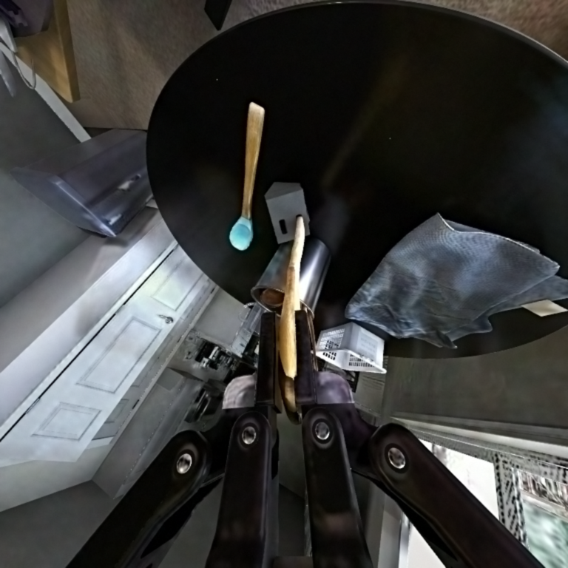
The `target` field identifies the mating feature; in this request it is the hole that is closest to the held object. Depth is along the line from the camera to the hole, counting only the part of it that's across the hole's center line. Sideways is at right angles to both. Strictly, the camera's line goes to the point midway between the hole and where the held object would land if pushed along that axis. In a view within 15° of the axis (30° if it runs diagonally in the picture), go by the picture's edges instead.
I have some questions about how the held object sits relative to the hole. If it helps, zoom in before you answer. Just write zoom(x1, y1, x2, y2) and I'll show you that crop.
zoom(260, 180, 360, 280)
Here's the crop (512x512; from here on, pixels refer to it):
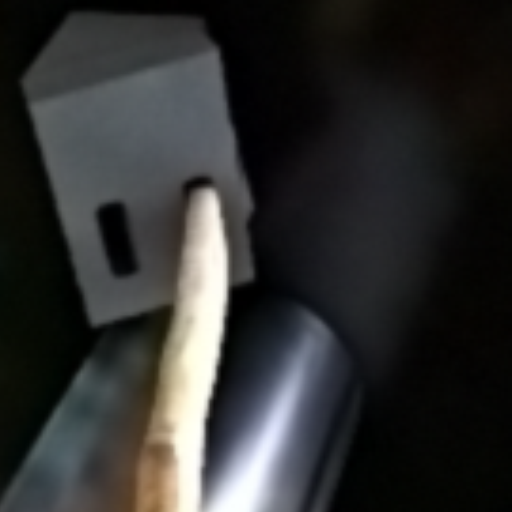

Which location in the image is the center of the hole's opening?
(204, 215)

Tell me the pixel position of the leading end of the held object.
(208, 225)

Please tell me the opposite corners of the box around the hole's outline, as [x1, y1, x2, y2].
[183, 175, 223, 253]

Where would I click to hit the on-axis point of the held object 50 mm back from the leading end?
(204, 266)

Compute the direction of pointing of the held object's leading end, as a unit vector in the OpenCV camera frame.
[0.10, -0.51, 0.85]

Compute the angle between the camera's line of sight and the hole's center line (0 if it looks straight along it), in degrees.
24°

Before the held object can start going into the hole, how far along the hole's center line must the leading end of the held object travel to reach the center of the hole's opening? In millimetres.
Can't tell exactly from this far: roughly 0 to 35 mm. A closer look would help.

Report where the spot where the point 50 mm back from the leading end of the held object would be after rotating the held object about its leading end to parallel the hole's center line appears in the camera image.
(245, 285)

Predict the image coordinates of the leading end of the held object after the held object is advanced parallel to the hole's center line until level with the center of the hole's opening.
(202, 216)

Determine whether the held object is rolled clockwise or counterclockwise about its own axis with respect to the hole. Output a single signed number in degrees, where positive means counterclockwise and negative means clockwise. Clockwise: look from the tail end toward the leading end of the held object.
0

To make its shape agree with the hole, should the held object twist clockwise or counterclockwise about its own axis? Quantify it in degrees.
0°

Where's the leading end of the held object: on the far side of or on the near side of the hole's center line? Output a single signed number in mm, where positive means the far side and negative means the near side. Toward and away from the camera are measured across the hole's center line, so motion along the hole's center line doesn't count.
0.0

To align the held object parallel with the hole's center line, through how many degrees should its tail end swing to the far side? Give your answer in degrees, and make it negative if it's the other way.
14
